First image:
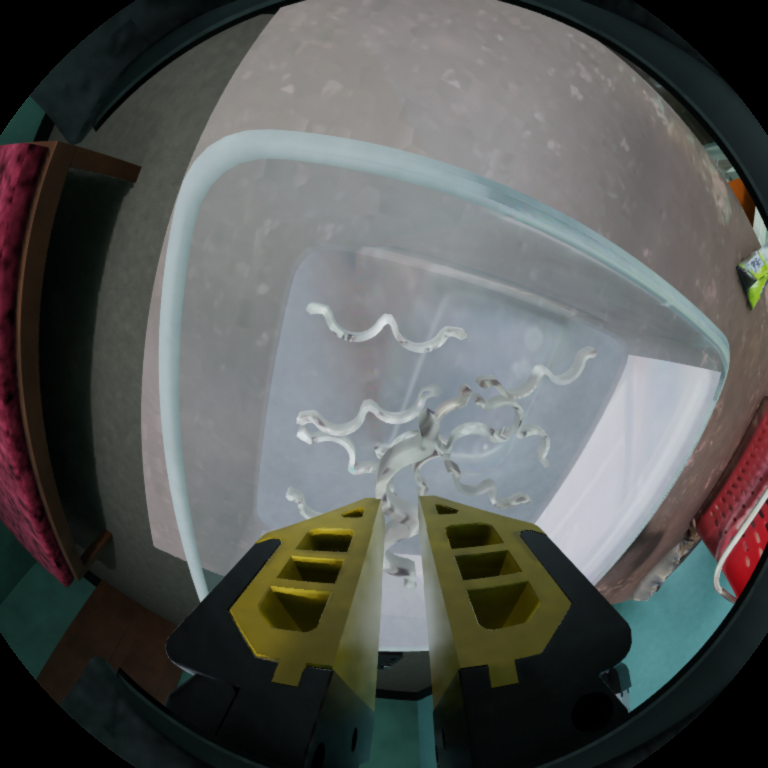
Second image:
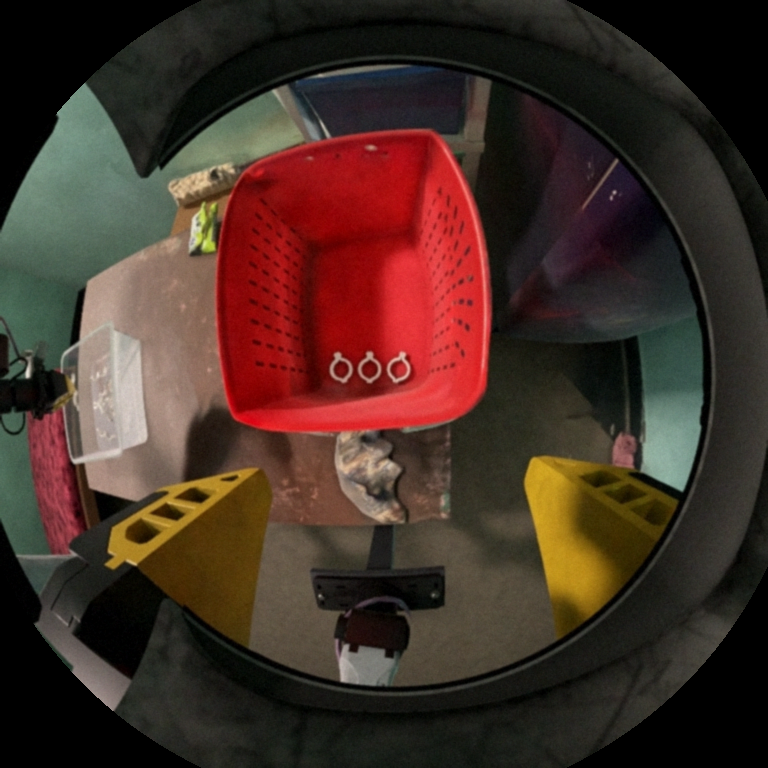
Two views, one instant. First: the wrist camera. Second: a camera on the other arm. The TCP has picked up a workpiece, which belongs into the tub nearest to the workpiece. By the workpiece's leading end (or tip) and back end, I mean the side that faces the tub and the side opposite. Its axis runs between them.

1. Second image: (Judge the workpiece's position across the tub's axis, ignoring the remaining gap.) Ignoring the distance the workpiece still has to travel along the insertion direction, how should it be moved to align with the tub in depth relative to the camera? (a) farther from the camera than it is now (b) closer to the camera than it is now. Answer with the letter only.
b
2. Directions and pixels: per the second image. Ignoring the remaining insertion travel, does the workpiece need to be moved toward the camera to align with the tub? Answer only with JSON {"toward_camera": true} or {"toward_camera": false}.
{"toward_camera": true}
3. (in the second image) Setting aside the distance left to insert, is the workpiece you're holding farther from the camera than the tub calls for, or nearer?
Farther
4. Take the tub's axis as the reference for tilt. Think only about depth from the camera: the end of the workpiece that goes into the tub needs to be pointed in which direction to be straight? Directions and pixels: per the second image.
Away from the camera
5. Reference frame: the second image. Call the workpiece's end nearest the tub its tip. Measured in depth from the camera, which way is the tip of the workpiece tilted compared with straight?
Toward the camera
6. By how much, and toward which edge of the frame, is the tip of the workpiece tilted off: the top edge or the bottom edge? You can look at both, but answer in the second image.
2° toward the top edge
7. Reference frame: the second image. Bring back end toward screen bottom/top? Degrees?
Toward screen top, 2°
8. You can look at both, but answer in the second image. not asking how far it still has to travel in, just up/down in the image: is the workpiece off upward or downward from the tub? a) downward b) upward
b
